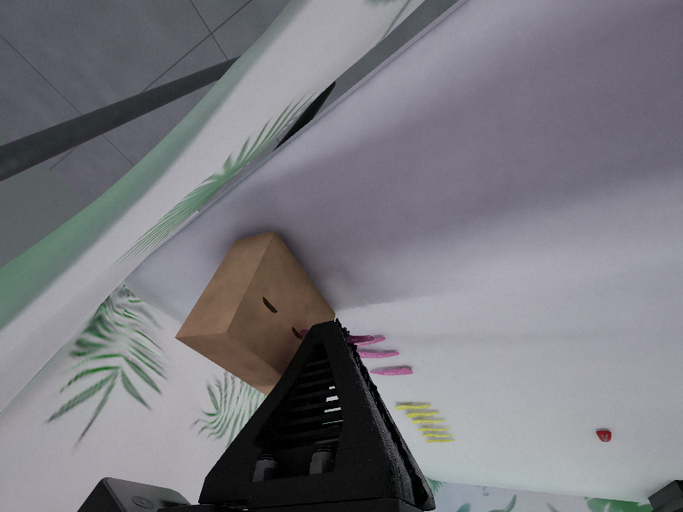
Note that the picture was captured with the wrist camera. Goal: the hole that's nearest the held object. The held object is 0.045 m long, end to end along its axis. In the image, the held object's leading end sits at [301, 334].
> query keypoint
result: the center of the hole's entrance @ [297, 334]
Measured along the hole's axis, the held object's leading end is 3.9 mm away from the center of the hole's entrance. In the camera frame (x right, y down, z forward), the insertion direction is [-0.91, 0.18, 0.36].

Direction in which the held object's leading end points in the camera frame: [-0.88, 0.08, 0.47]
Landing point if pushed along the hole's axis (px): [295, 335]
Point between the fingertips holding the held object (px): [330, 329]
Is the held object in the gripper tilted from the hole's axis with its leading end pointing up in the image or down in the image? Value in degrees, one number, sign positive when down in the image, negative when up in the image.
-7
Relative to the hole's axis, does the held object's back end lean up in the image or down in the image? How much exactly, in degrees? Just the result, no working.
Down, 7°
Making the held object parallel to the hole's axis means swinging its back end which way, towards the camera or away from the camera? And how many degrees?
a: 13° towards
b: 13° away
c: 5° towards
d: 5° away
d
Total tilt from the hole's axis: 9°
